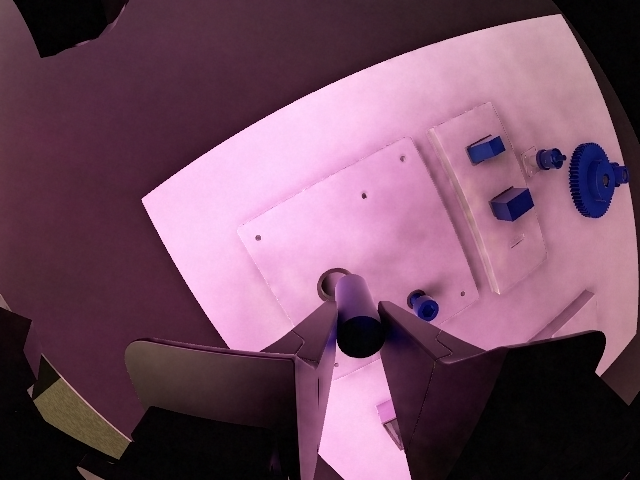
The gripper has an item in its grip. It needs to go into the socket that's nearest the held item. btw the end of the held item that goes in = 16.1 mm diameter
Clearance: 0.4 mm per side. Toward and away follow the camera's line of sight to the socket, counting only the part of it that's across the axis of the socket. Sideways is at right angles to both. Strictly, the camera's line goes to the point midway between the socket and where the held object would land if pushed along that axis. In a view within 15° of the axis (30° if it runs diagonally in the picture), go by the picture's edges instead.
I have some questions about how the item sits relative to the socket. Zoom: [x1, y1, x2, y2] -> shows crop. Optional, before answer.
[270, 240, 420, 390]
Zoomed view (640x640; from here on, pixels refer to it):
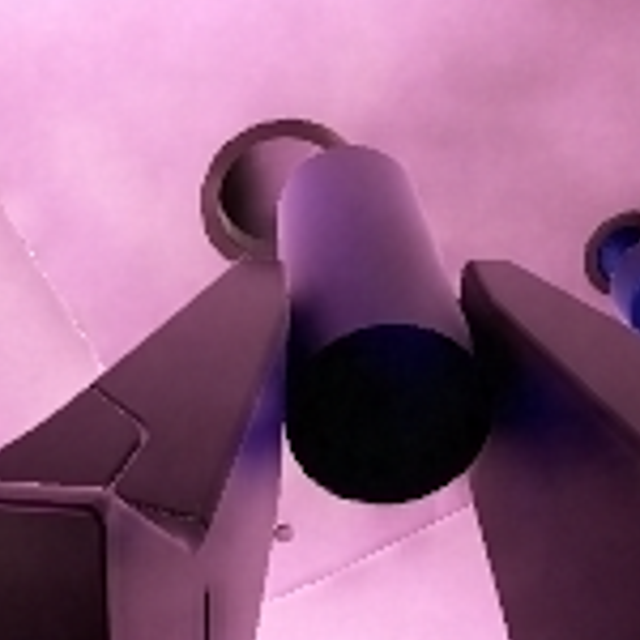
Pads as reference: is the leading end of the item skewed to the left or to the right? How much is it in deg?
0°
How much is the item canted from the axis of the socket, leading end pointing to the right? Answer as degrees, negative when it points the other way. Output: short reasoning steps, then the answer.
Leading end at [348, 211]
30 mm back along its center line: [371, 319]
If it were straight, that would be at [395, 313]
The difference has a component of 25.0 px to the left
At about 11.06 px/mm, that's 25.0 / 11.06 = 2.3 mm
Its back end leans asin(2.3 / 30) = 4° that way, so its leading end points to the right
Answer: 4
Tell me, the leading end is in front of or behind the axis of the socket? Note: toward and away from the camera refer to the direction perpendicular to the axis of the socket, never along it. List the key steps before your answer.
Leading end at [348, 211], socket at [283, 201]
Gap along the axis ≈ 21.2 mm
Pushed straight in, it lands at [325, 160]
Its miss has a component of 23.1 px toward the viewer
Scale that way ≈ 7.29 px/mm
Offset = 23.1 / 7.29 = 3.2 mm
Answer: In front
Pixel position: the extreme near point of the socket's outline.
[261, 142]
